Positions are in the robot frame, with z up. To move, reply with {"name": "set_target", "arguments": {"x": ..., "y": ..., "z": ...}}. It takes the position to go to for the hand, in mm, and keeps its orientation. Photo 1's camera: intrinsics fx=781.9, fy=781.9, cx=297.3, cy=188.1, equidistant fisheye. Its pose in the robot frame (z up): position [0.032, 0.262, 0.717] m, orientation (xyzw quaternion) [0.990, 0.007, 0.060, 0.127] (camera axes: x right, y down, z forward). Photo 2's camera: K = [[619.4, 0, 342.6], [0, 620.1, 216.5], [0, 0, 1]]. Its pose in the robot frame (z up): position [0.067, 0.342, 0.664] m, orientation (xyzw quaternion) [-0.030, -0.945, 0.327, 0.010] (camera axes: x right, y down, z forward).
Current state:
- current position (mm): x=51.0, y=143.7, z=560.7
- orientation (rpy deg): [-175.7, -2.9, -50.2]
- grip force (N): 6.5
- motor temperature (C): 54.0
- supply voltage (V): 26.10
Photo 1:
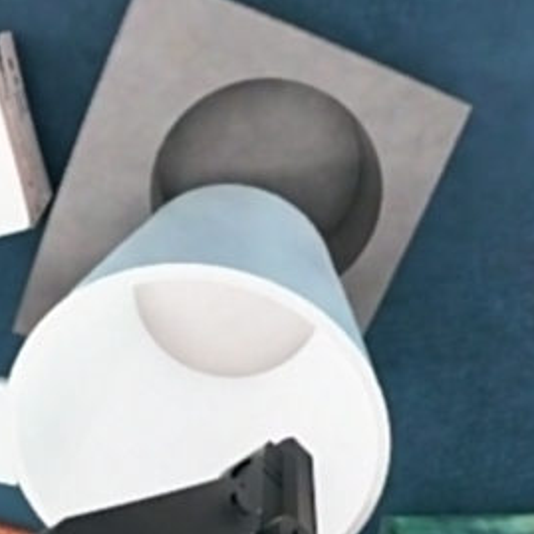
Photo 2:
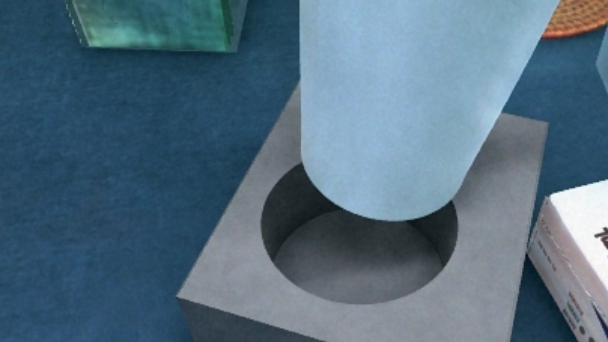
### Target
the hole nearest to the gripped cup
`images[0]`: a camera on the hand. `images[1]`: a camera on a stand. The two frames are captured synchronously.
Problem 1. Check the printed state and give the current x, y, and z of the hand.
x=51.0, y=143.7, z=560.7

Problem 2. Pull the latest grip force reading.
6.5 N

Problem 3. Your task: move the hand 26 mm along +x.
{"name": "set_target", "arguments": {"x": 77.0, "y": 143.7, "z": 560.7}}
